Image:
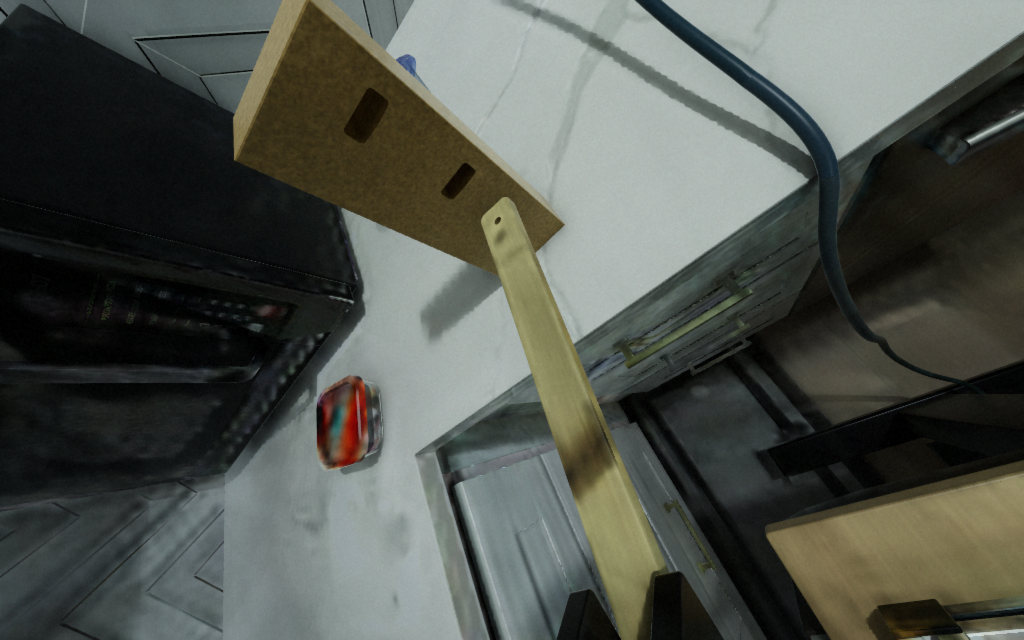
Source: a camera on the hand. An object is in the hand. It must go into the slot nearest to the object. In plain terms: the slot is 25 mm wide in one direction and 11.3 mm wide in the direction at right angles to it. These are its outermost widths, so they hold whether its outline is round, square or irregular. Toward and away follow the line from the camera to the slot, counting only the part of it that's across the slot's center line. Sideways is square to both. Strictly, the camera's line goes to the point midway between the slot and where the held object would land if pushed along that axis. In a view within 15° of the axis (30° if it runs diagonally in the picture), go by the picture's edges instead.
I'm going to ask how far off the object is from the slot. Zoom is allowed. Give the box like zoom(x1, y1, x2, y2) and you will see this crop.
zoom(380, 120, 590, 330)
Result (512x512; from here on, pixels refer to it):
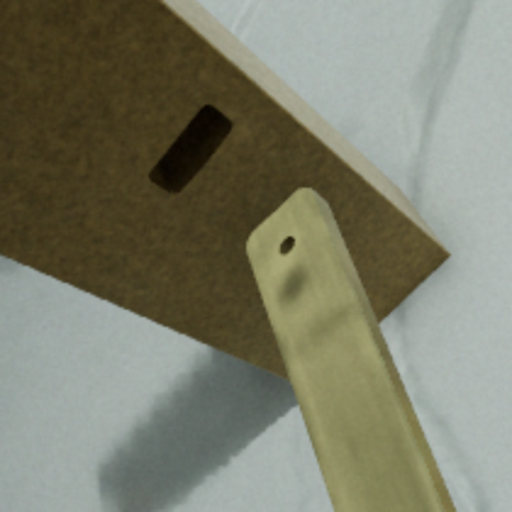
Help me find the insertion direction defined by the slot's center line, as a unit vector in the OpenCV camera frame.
[-0.42, -0.78, 0.47]
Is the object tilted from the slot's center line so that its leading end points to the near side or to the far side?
far side
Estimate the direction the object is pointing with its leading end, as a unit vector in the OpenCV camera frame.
[-0.26, -0.81, 0.53]
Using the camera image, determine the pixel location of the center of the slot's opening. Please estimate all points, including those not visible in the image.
(191, 151)
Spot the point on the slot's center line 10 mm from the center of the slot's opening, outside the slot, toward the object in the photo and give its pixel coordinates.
(204, 174)
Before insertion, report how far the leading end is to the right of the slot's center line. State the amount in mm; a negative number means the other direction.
+11.2
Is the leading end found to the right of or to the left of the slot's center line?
right
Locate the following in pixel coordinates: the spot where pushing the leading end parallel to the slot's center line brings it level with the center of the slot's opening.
(239, 148)
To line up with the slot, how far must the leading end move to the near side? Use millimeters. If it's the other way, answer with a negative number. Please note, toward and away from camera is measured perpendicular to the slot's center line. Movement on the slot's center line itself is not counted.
+7.7
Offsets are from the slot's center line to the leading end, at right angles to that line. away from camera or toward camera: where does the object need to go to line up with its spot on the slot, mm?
toward camera, 7.7 mm
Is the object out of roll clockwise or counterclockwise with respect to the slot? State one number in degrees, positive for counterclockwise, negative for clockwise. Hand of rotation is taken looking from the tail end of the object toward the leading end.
-1
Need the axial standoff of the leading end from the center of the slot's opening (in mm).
29.8 mm
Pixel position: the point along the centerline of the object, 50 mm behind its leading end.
(339, 362)
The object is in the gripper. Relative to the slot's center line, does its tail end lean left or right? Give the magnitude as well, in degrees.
left, 8°
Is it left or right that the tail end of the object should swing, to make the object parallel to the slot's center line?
right
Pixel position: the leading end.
(284, 217)
